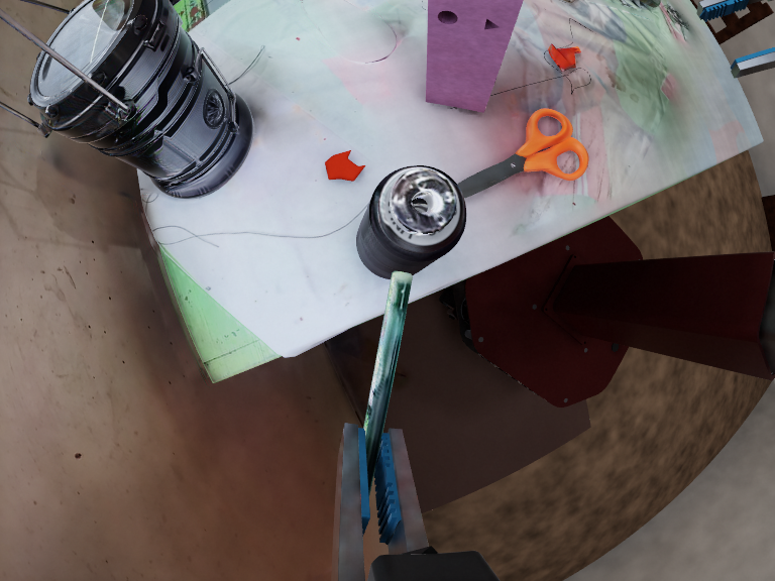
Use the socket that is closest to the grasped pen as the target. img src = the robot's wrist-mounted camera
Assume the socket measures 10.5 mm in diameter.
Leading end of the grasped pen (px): [402, 272]
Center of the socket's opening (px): [447, 17]
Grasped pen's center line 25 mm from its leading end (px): [391, 332]
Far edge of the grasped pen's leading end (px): [402, 273]
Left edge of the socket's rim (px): [437, 15]
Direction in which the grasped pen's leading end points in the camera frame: [0.18, -0.98, -0.01]
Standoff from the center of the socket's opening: 138 mm
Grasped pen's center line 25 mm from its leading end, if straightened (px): [391, 332]
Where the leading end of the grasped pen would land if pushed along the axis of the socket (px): [448, 21]

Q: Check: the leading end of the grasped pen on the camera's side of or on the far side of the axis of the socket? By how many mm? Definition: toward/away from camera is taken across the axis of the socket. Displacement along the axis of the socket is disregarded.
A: 3 mm to the far side

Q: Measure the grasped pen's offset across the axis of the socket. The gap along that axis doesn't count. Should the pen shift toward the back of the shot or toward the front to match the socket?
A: Toward the front

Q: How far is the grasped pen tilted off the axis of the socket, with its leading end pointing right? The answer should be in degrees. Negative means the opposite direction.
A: -1

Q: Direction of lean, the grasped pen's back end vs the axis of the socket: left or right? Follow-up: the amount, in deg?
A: 1 degree right
